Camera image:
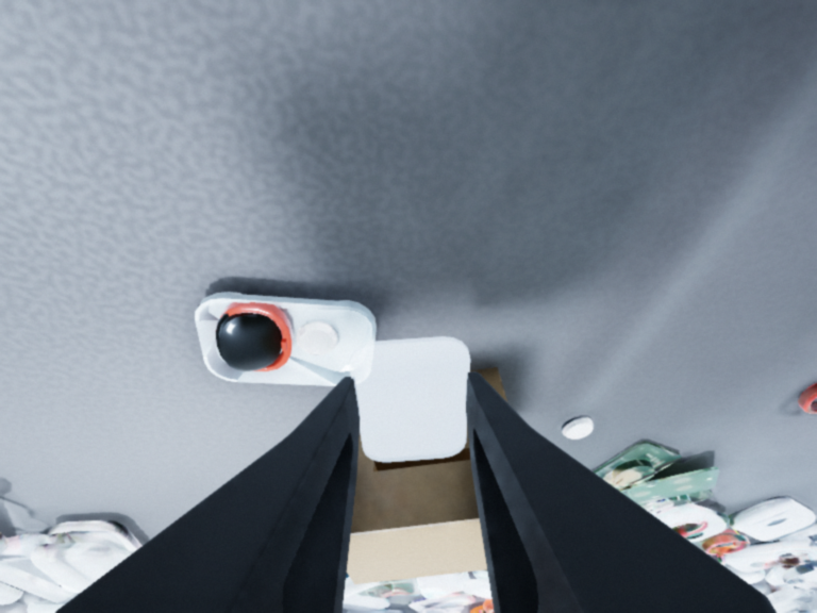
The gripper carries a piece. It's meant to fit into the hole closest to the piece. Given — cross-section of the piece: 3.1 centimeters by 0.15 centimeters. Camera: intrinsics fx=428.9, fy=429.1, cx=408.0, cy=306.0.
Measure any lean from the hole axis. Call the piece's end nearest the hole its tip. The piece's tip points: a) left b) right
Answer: a
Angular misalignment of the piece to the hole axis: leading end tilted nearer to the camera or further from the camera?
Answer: Nearer
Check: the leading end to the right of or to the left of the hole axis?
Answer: Left
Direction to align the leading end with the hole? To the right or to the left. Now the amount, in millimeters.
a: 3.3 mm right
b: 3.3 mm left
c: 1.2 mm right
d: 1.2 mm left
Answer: a
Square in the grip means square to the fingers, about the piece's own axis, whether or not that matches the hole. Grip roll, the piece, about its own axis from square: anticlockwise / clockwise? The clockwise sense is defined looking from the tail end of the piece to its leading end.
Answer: Anticlockwise
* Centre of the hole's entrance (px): (426, 459)
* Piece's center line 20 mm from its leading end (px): (412, 414)
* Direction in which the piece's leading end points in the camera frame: [0.04, 0.82, 0.57]
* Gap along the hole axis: 1.5 mm
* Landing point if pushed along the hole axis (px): (415, 460)
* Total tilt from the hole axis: 7.7°
